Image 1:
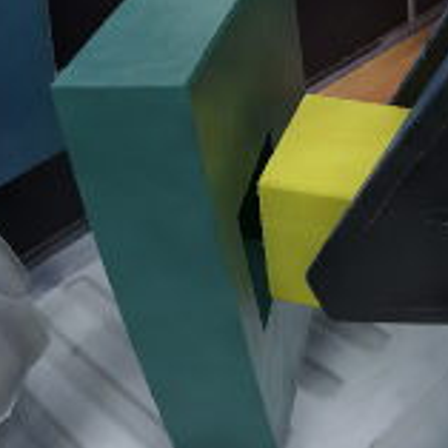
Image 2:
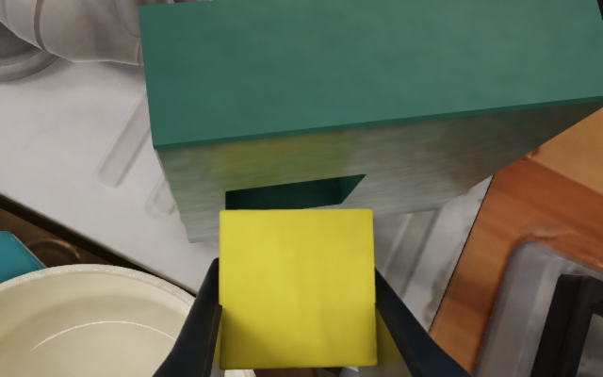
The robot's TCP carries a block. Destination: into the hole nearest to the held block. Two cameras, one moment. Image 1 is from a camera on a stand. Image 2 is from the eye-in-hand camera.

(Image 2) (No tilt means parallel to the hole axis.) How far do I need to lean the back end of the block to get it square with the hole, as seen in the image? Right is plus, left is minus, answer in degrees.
8°

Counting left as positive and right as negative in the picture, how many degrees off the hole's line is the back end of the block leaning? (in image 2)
8°

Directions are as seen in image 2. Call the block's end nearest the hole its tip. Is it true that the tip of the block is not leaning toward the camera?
No

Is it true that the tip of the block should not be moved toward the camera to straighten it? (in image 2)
Yes

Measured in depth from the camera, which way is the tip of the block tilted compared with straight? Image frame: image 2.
Toward the camera

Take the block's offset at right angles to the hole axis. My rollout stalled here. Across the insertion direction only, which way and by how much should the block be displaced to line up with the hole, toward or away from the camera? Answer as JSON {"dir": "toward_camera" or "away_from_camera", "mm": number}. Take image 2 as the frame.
{"dir": "away_from_camera", "mm": 10}

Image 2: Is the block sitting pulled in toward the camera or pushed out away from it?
Pulled in toward the camera, 10 mm.
